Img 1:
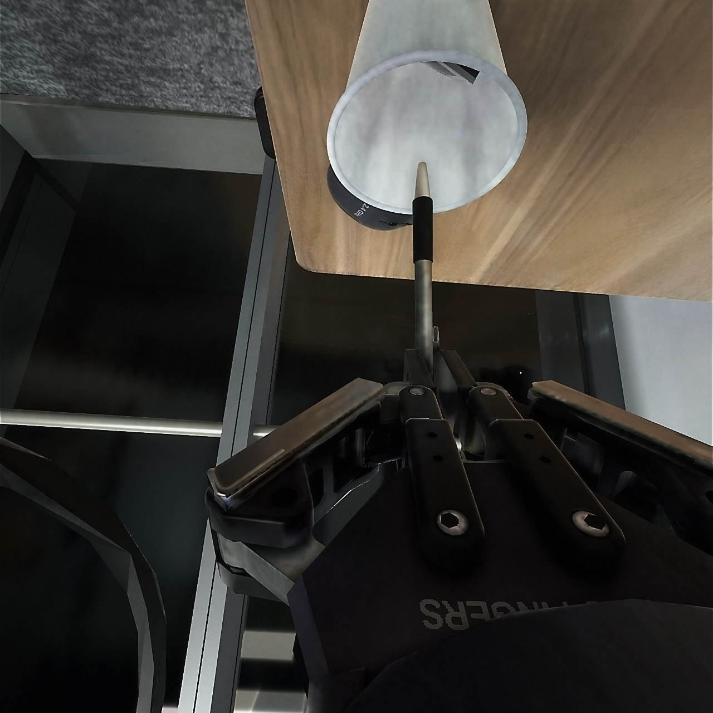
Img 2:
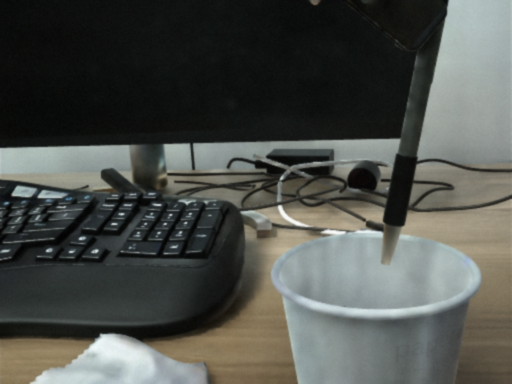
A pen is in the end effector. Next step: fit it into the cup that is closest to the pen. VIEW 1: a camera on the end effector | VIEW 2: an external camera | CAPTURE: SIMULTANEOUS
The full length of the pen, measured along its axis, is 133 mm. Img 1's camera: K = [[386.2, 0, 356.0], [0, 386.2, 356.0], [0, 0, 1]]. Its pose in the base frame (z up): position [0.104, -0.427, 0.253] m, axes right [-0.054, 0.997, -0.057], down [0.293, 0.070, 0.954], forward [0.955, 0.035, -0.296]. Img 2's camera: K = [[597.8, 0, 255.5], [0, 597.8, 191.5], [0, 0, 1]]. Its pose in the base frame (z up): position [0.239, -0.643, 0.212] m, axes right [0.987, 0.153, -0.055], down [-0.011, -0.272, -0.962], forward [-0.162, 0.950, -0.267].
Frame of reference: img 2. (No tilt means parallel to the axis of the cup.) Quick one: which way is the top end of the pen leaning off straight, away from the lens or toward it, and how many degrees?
Away from the lens, 4°
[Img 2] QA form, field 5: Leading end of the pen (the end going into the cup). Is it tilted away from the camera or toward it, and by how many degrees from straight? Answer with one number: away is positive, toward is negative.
-4°
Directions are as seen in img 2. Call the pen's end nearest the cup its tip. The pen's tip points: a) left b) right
a
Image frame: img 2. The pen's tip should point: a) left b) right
b
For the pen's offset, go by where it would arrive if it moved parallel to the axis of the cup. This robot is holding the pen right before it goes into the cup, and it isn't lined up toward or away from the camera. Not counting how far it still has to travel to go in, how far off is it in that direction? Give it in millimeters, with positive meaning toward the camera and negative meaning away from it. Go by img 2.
-1.2 mm
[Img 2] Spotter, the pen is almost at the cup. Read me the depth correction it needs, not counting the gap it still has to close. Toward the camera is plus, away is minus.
+1.2 mm
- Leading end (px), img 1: (422, 164)
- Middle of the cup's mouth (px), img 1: (422, 153)
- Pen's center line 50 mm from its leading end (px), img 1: (423, 265)
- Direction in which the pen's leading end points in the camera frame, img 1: [0.01, -0.99, 0.12]
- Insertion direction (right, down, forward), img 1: [0.06, -0.95, 0.30]
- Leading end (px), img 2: (385, 263)
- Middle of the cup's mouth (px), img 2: (372, 266)
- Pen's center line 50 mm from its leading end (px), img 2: (407, 151)
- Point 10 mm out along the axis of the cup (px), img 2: (372, 245)
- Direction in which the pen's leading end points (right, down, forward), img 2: [-0.13, 0.96, 0.24]
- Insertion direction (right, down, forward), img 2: [0.05, 0.96, 0.27]
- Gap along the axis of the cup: 0.0011 m
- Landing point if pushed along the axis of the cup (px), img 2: (385, 265)
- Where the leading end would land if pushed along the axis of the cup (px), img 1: (422, 162)
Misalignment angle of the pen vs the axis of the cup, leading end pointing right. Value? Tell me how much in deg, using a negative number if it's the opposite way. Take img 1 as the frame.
-1
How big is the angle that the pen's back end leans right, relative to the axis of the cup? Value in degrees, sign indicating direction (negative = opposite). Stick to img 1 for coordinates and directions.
1
